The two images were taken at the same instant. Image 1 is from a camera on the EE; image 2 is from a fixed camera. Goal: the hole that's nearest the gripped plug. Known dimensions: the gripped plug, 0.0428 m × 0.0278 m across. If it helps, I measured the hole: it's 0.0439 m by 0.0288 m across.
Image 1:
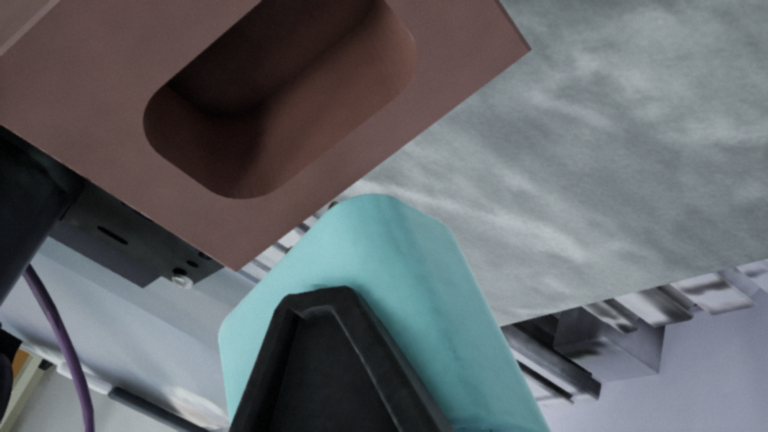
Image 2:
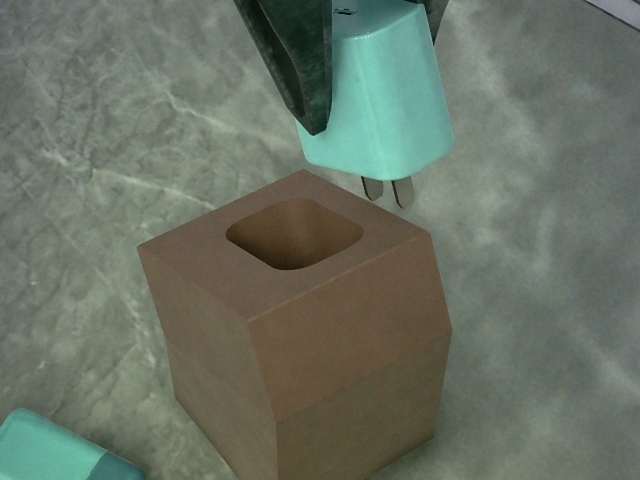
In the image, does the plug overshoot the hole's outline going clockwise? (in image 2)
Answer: No.
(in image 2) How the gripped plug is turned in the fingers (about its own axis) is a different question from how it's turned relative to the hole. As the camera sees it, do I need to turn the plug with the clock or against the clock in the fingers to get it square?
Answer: with
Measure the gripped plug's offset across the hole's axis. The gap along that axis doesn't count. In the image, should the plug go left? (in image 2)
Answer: Yes
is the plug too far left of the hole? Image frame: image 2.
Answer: no
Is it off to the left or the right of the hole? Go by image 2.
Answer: right
